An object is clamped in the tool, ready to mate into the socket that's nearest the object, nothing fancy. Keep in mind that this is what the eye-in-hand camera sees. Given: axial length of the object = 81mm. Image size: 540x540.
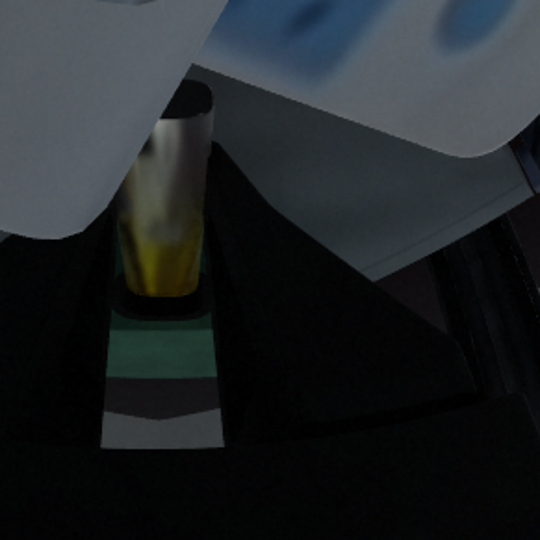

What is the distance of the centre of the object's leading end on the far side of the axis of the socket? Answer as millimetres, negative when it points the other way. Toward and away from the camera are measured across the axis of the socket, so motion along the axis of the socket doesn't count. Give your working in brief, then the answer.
Leading end at (162, 283), socket at (162, 294)
Gap along the axis ≈ 2.5 mm
Pushed straight in, it lands at (162, 286)
Its miss has a component of 7.8 px to the far side
Scale that way ≈ 2.93 px/mm
Offset = 7.8 / 2.93 = 2.7 mm
Answer: 2.7
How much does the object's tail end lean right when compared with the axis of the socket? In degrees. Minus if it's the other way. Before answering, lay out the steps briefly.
Leading end at (162, 283)
50 mm back along its center line: (159, 191)
If it were straight, that would be at (155, 190)
The difference has a component of 4.2 px right
At about 4.47 px/mm, that's 4.2 / 4.47 = 0.9 mm
Its tail end leans asin(0.9 / 50) = 1° that way, so its leading end points left
Answer: 1
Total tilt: 1°
